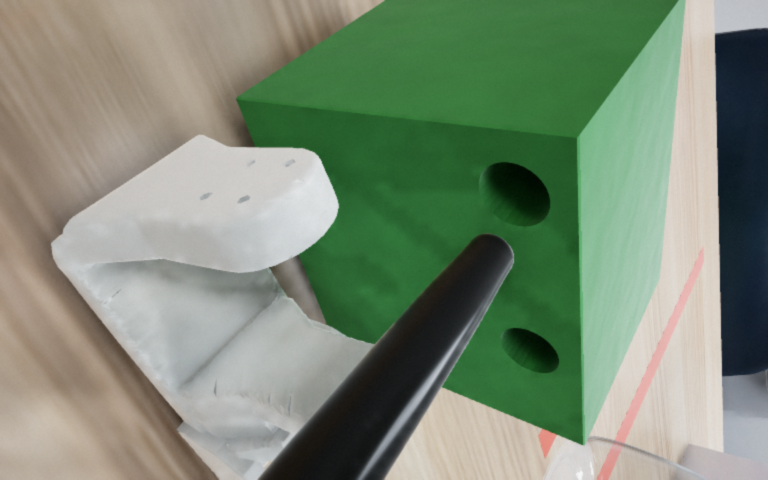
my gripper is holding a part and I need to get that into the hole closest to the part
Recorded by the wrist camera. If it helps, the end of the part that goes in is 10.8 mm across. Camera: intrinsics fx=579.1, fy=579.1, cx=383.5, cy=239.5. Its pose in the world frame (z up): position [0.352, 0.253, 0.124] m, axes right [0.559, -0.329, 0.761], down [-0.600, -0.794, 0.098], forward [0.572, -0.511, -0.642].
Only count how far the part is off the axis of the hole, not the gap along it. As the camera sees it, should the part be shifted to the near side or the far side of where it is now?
the far side
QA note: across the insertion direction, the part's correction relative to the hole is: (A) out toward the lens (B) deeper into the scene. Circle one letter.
B
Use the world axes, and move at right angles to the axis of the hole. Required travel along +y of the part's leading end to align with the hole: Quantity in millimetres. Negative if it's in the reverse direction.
-1.1
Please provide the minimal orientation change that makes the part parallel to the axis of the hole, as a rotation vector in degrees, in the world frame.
[0, 1, 0]
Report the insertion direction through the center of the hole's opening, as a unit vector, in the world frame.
[1.00, 0.00, 0.00]
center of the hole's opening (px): (513, 195)
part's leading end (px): (497, 245)
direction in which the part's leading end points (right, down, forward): [0.56, -0.60, 0.56]
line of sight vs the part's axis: 49°
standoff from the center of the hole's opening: 15.0 mm
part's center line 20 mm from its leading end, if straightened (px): (429, 337)
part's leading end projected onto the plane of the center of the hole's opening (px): (537, 191)
